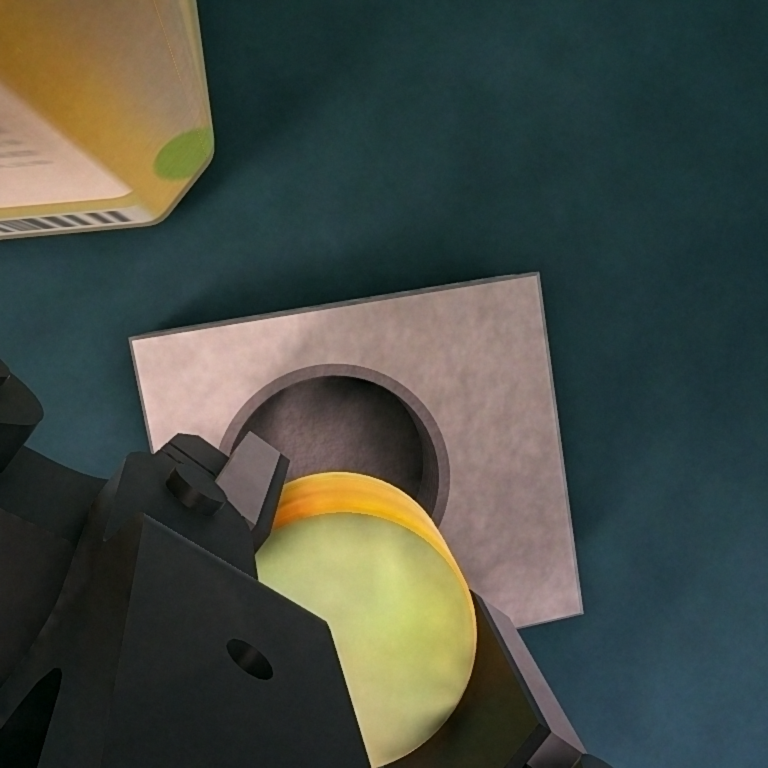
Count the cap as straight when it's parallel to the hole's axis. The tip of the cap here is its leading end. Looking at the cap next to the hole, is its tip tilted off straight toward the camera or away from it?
Its tip is tilted off away from the camera.

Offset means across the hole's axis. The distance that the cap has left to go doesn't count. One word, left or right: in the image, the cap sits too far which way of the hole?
left

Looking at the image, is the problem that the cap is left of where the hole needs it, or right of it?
It's left of it.

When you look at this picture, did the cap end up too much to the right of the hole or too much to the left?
left

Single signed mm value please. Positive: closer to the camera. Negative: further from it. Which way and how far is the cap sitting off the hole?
-8.8

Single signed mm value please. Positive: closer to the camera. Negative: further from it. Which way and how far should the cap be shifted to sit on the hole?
8.8

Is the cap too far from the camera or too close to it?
Too far from the camera, by 8.8 mm.

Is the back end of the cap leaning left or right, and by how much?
Left, 3.5°
